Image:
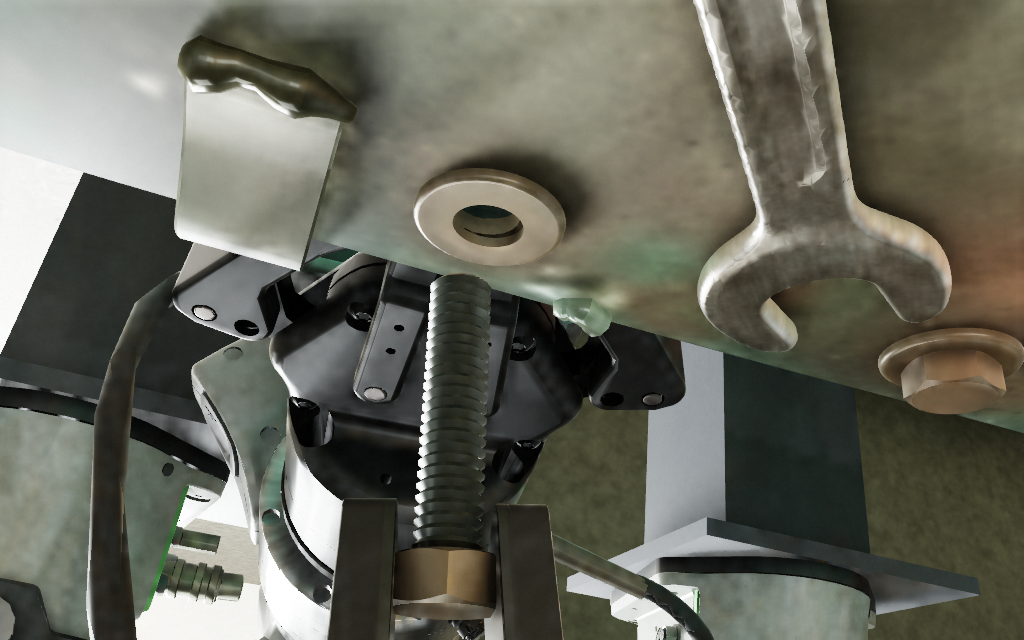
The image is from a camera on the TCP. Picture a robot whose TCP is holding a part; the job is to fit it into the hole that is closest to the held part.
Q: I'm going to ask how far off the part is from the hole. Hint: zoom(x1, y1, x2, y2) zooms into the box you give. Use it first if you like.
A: zoom(230, 150, 700, 620)
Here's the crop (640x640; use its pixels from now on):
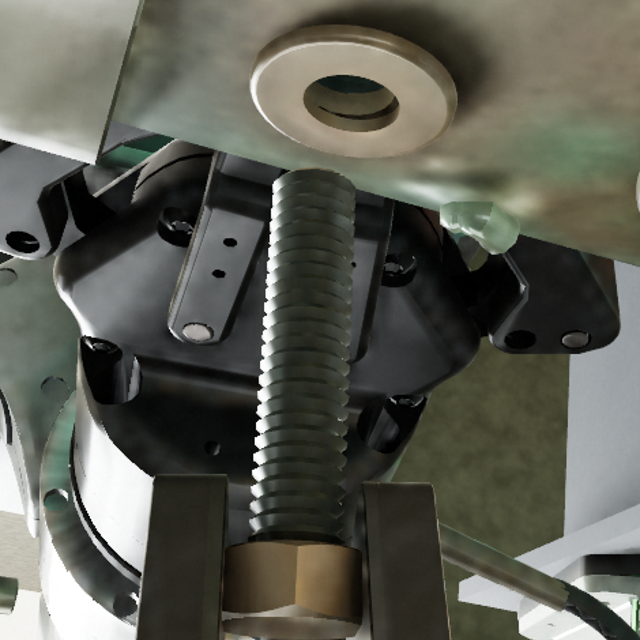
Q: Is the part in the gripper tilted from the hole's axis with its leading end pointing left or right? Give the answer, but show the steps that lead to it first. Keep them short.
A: Leading end at (314, 184)
30 mm back along its center line: (300, 451)
If it were straight, that would be at (271, 447)
The difference has a component of 29.8 px right
At about 10.34 px/mm, that's 29.8 / 10.34 = 2.9 mm
Its tail end leans asin(2.9 / 30) = 6° that way, so its leading end points left
Answer: left
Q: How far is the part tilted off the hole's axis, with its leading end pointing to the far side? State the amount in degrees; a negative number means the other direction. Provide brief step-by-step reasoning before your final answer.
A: If it were straight, the part would be seen about 59° from end-on
It's seen about 60° from end-on
Its tail end leans 60 - 59 = 1° to the far side, so its leading end points to the near side
Answer: -1
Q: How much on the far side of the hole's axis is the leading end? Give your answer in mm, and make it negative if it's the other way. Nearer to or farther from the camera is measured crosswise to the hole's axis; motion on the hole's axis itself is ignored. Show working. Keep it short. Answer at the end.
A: Leading end at (314, 184), hole at (351, 104)
Gap along the axis ≈ 11.4 mm
Pushed straight in, it lands at (328, 99)
Its miss has a component of 1.1 px to the near side
Scale that way ≈ 5.05 px/mm
Offset = 1.1 / 5.05 = 0.2 mm
Answer: -0.2
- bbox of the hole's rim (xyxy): [303, 74, 399, 131]
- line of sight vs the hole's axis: 55°
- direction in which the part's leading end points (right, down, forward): [0.02, -0.89, 0.46]
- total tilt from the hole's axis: 6°
